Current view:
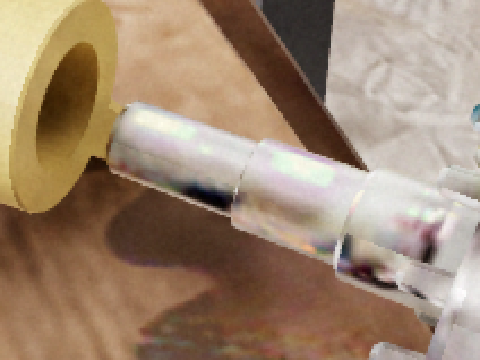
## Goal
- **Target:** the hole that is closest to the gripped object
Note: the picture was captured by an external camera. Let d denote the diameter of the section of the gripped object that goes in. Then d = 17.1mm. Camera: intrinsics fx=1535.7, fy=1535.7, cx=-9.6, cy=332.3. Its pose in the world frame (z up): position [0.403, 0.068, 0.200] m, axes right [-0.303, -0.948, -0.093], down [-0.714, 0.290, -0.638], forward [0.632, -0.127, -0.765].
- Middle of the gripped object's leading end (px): (120, 134)
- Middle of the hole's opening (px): (68, 107)
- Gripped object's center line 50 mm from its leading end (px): (442, 252)
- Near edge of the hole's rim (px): (42, 99)
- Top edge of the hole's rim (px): (88, 42)
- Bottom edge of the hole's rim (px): (48, 171)
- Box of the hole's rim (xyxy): [36, 42, 98, 171]
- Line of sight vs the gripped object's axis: 72°
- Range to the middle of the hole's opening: 22.6 cm
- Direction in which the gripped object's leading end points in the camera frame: [-0.87, -0.37, 0.33]
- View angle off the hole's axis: 68°
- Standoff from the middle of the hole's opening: 5.7 mm
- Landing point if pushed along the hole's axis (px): (86, 124)
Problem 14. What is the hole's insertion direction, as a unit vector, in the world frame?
[0.74, 0.68, 0.00]
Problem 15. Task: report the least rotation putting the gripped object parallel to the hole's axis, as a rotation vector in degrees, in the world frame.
[-2, 3, 0]
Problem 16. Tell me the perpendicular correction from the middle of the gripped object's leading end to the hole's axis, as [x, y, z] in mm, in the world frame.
[-3.4, 3.7, 7.5]
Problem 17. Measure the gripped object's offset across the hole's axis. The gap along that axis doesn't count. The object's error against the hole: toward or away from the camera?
Away
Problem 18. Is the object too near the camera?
No
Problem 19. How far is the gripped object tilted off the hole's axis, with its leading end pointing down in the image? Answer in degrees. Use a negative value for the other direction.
-3
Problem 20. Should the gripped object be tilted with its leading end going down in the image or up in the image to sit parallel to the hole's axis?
Down
